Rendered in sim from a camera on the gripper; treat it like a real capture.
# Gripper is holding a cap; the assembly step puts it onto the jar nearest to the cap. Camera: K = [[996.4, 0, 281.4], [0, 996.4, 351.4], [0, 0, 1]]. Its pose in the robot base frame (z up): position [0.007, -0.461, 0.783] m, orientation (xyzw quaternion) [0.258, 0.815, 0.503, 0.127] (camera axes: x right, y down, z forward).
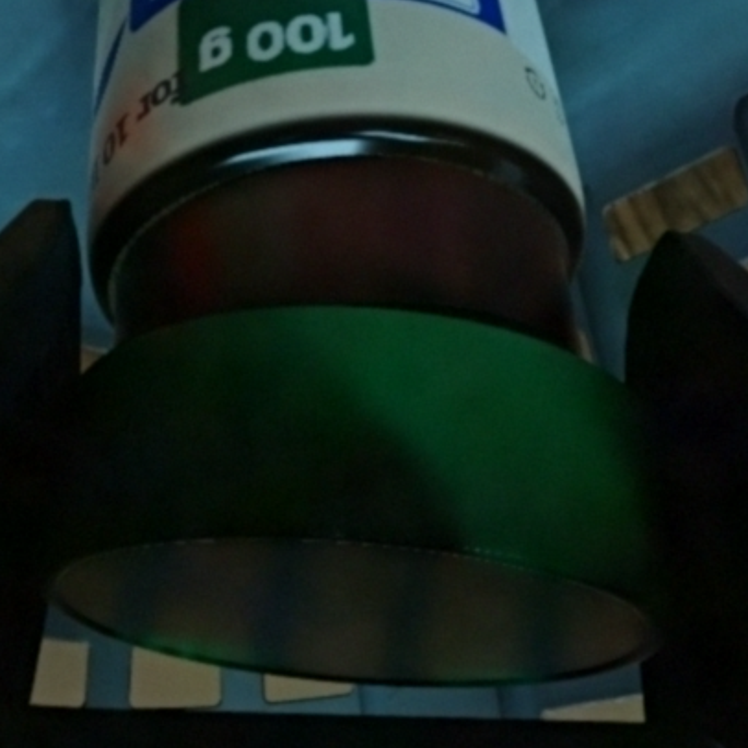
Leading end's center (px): (355, 449)
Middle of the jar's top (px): (348, 422)
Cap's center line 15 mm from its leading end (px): (347, 578)
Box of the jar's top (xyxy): [112, 303, 589, 500]
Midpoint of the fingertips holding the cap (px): (365, 271)
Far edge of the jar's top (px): (356, 499)
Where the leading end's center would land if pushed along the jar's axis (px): (350, 394)
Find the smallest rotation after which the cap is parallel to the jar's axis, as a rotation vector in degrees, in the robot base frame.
[-5, -7, 0]
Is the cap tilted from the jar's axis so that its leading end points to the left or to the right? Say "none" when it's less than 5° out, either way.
Right
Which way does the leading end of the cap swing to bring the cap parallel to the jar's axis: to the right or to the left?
Left
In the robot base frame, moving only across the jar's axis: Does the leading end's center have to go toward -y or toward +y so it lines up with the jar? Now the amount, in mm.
7.1 mm +y
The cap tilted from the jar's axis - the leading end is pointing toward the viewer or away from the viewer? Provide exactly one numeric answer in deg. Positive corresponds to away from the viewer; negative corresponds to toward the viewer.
1.0
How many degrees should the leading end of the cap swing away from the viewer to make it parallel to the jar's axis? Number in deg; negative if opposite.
-1.0
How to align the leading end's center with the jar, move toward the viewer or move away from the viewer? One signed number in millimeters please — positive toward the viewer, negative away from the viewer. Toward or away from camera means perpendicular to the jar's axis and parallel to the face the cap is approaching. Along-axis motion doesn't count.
-8.2
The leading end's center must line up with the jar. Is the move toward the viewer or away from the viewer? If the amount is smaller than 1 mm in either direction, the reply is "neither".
Away
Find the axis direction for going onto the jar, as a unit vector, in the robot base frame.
[0.00, 0.00, -1.00]
